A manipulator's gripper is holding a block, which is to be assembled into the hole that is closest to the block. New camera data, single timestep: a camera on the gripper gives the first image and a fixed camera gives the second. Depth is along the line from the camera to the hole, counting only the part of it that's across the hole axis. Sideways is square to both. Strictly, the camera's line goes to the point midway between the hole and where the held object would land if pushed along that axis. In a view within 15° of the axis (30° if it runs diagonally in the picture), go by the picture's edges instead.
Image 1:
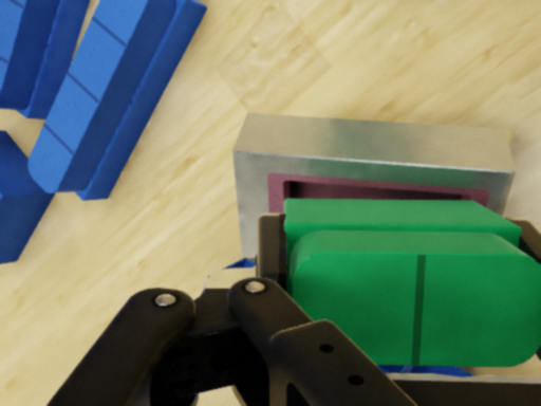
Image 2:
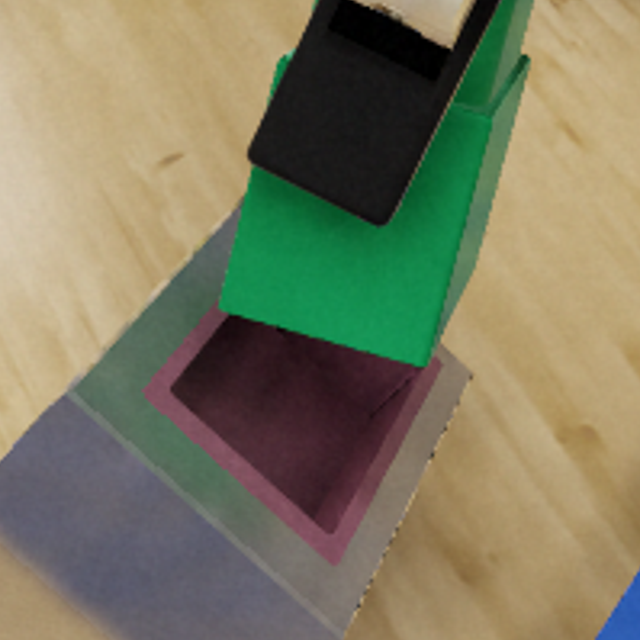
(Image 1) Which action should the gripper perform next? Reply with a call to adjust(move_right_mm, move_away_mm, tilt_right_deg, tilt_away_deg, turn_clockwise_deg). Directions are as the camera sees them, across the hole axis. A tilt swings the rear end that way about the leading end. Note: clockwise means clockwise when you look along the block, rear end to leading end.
adjust(-2.6, 4.3, -10, 29, 1)
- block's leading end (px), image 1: [377, 245]
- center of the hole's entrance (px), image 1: [371, 222]
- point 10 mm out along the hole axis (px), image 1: [370, 241]
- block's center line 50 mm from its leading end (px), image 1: [410, 298]
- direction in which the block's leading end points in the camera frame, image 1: [0.02, -0.19, 0.98]
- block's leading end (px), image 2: [357, 286]
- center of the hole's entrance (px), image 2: [308, 376]
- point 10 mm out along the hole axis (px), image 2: [348, 336]
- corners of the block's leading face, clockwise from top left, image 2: [300, 217], [476, 266], [426, 369], [215, 310]
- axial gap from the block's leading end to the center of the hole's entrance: 16.2 mm
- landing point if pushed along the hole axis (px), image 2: [292, 351]
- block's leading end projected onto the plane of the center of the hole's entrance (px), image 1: [379, 213]
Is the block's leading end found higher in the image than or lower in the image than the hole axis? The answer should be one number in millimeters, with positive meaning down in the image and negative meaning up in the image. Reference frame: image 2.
-4.6
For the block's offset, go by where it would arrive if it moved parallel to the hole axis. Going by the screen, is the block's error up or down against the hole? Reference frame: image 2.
The error is up on the screen.
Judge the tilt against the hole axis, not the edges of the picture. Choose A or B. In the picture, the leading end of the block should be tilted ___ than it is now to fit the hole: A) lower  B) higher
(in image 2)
B
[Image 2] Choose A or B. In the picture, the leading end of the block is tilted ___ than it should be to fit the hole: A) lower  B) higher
A
